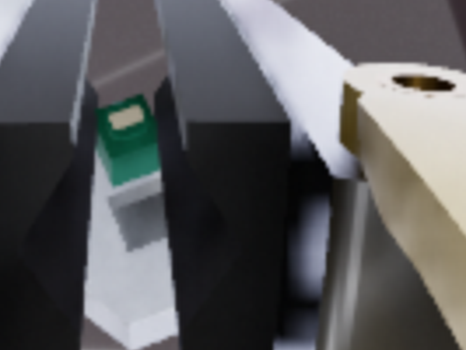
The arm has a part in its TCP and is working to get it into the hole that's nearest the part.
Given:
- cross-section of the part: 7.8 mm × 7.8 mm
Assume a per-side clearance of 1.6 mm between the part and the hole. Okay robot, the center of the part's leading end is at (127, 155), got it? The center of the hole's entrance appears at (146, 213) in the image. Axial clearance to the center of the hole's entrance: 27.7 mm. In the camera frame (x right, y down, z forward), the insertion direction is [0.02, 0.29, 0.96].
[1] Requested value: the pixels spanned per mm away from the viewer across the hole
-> 5.3
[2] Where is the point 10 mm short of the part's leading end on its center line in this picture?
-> (126, 123)
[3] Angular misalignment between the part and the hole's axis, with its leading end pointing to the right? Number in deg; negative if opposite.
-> -1
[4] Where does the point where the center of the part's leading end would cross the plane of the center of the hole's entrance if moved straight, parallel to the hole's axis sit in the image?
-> (132, 221)
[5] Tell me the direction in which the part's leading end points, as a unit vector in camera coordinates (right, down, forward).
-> [0.00, 0.31, 0.95]
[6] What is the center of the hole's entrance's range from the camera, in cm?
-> 15.7 cm
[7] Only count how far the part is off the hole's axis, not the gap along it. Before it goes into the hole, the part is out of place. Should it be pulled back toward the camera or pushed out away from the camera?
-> Pushed out
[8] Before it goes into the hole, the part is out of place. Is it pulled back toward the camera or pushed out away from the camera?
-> Pulled back
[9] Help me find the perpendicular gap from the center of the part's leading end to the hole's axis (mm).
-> 3
